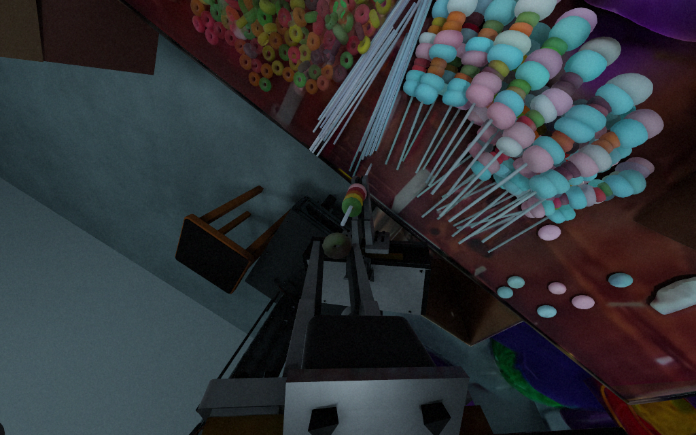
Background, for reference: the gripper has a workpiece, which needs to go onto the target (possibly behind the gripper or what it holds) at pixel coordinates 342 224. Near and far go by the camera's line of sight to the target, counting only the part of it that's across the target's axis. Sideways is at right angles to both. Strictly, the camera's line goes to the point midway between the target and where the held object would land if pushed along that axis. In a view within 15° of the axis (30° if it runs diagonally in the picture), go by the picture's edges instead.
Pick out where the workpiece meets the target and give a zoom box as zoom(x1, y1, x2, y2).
zoom(290, 170, 390, 270)
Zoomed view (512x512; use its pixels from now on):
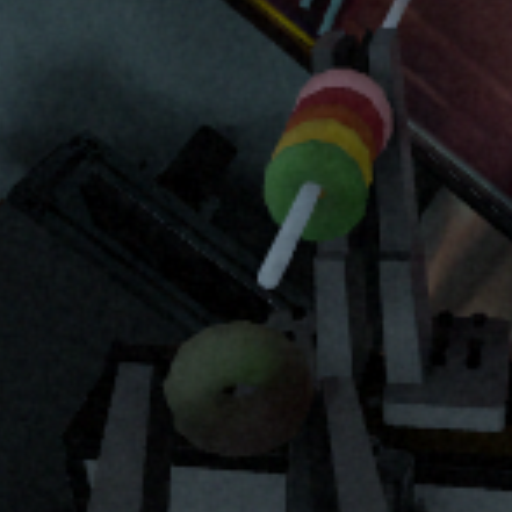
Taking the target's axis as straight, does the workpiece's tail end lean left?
No
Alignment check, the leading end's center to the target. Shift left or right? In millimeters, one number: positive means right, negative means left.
-2.0
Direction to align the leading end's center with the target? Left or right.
Left
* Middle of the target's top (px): (266, 280)
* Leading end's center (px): (238, 370)
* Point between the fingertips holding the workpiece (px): (232, 415)
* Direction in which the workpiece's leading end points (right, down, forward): [-0.06, -0.53, 0.85]
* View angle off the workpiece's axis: 39°
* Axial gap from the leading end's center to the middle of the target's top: 22.3 mm
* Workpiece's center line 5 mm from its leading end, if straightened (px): (227, 393)
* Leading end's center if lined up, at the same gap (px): (221, 368)
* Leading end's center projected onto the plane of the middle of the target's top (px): (281, 281)
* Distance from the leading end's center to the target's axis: 2.2 mm
